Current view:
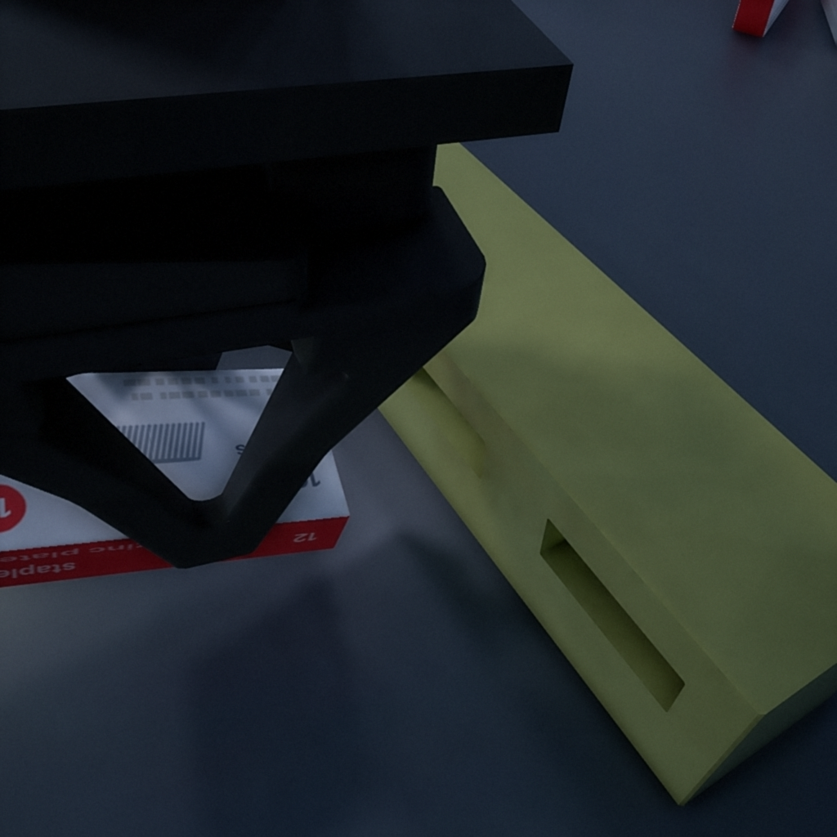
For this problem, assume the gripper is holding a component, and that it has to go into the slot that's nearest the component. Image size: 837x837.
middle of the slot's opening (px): [434, 402]
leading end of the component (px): [321, 455]
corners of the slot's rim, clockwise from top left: [390, 327], [485, 442], [481, 481], [391, 368]
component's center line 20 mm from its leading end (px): [222, 462]
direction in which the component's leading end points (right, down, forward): [0.91, -0.05, 0.42]
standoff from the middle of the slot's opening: 27 mm
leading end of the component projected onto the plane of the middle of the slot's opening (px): [434, 401]

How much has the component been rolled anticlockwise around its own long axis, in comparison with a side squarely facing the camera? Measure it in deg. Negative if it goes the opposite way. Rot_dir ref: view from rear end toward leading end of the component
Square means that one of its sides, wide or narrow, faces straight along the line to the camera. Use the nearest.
33

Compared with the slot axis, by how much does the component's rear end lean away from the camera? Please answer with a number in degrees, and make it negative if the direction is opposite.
-8

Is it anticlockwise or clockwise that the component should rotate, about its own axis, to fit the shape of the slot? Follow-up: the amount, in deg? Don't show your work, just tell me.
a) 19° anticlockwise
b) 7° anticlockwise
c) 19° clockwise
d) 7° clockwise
b

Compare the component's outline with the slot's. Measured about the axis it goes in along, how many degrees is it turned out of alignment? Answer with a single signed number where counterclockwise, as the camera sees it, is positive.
-7 degrees

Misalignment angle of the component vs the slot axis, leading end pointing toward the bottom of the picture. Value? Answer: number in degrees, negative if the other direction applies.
21

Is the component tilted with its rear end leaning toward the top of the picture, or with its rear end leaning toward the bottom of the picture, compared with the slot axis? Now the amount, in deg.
21° up
